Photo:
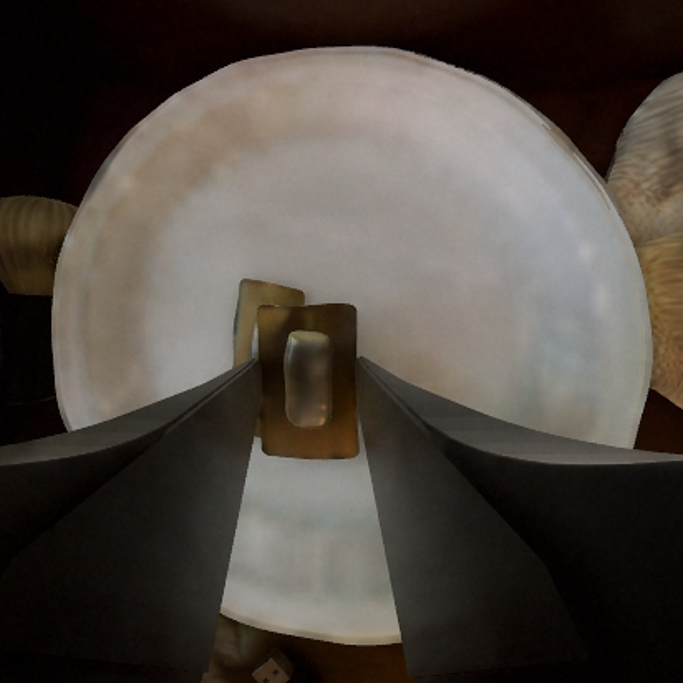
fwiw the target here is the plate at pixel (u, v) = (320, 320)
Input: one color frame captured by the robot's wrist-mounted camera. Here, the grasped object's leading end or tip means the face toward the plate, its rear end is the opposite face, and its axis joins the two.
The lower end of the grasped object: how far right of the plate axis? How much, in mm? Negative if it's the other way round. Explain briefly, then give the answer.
Leading end at x=306, y=383, plate at x=320, y=320
Gap along the axis ≈ 22.1 mm
Pushed straight in, it lands at x=312, y=374
Its miss has a component of 8.3 px left
Scale that way ≈ 2.32 px/mm
Offset = 8.3 / 2.32 = 3.6 mm
Answer: -3.6
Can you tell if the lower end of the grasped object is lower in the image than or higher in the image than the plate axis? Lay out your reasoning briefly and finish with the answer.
Leading end at x=306, y=383, plate at x=320, y=320
Gap along the axis ≈ 22.1 mm
Pushed straight in, it lands at x=312, y=374
Its miss has a component of 54.8 px down in the image
Scale that way ≈ 2.36 px/mm
Offset = 54.8 / 2.36 = 23.2 mm
Answer: Lower
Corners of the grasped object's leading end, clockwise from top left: x=250, y=304, x=356, y=300, x=359, y=457, x=262, y=458
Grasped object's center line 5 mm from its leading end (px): x=306, y=390
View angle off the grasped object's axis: 27°
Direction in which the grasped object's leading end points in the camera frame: [0.04, -0.17, 0.98]
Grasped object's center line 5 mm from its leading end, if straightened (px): x=305, y=385
